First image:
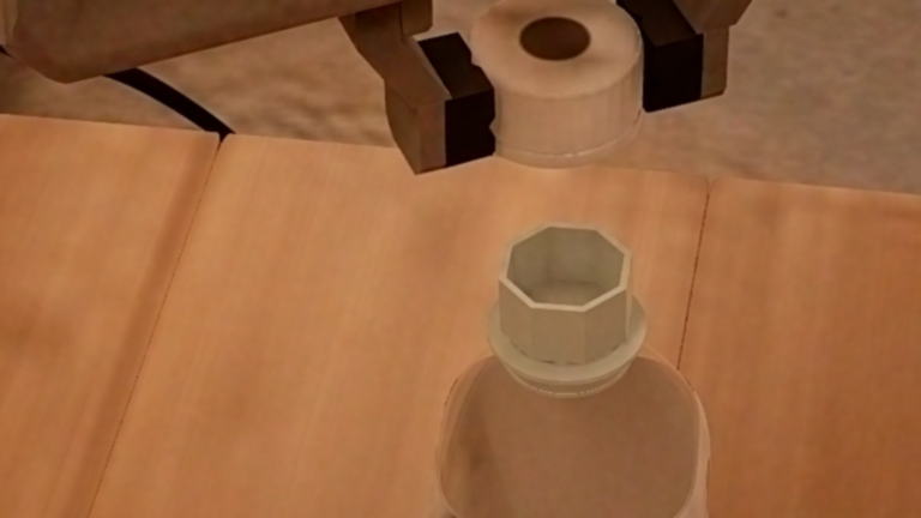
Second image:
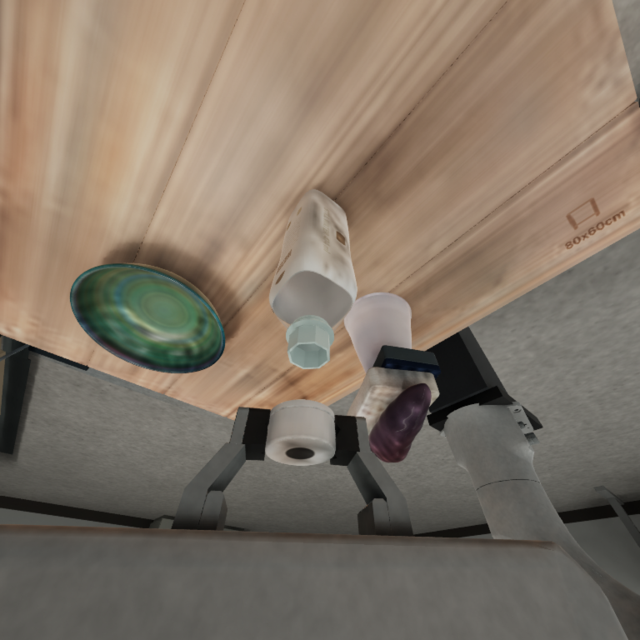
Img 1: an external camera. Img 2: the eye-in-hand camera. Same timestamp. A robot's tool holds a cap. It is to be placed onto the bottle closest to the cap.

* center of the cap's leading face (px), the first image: [555, 114]
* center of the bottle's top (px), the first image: [565, 265]
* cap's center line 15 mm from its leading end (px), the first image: [555, 49]
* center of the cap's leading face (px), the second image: [302, 416]
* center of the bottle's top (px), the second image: [308, 356]
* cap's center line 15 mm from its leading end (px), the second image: [300, 448]
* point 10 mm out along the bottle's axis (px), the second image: [308, 369]
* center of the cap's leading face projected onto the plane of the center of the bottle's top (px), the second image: [306, 356]
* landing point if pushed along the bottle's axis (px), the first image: [558, 268]
